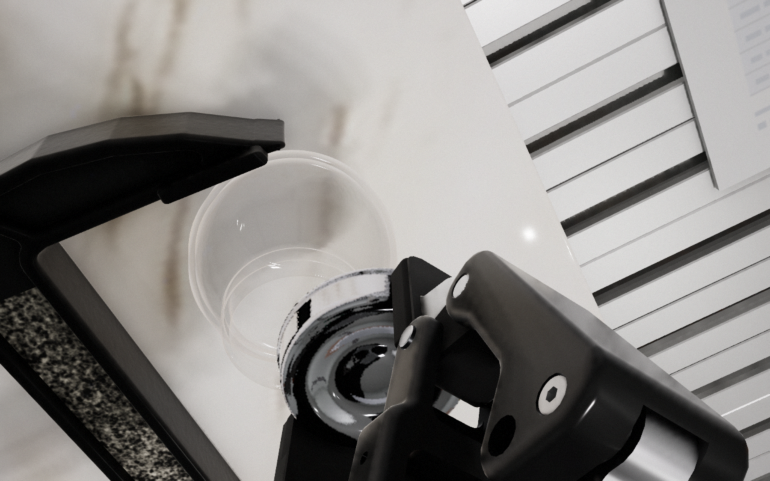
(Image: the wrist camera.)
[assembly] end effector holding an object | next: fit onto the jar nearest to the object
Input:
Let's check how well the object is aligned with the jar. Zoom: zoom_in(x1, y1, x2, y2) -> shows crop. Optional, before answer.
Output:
zoom_in(190, 51, 620, 481)
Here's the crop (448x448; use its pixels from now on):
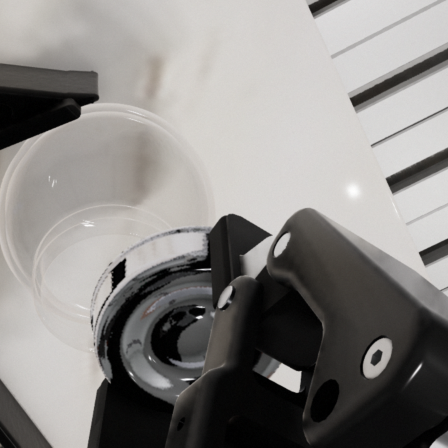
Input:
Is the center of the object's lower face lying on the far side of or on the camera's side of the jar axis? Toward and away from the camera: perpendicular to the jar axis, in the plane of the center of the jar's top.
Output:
Camera's side
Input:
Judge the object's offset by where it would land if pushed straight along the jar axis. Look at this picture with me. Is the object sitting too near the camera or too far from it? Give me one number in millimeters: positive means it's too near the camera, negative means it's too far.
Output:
+12 mm
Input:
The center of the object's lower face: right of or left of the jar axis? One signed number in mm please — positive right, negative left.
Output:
21
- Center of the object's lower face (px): (188, 308)
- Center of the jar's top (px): (112, 295)
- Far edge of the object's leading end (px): (195, 382)
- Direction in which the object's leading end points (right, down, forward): [-0.14, -0.48, 0.87]
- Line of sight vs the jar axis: 37°
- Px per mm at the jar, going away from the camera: 2.7
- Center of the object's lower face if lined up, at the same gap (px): (115, 352)
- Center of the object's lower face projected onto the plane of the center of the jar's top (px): (179, 255)
